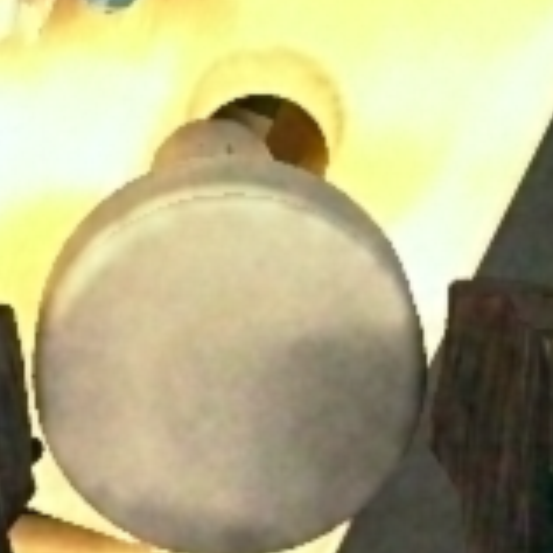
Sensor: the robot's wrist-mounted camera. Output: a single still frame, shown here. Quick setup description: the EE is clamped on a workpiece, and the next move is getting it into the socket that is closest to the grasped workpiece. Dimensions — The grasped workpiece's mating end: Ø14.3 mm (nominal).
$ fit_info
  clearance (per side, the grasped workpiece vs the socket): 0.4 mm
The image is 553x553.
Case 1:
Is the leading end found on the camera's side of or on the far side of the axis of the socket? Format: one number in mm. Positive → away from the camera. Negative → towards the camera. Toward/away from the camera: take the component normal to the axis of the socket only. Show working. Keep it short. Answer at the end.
Leading end at (212, 178), socket at (259, 158)
Gap along the axis ≈ 3.3 mm
Pushed straight in, it lands at (211, 166)
Its miss has a component of 3.0 px away from the camera
Scale that way ≈ 8.28 px/mm
Offset = 3.0 / 8.28 = 0.4 mm
Final answer: 0.4
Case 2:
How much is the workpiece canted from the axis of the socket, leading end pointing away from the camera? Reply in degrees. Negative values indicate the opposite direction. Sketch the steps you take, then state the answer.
If it were straight, the workpiece would be seen about 23° from end-on
It's seen about 18° from end-on
Its rear end leans 23 - 18 = 5° towards the camera, so its leading end points away from the camera
Final answer: 5
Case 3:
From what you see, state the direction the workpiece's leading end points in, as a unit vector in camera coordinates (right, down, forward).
[-0.04, -0.19, 0.98]
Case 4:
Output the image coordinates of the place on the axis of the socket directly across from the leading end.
(261, 170)
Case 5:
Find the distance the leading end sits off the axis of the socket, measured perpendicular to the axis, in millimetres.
5.5 mm
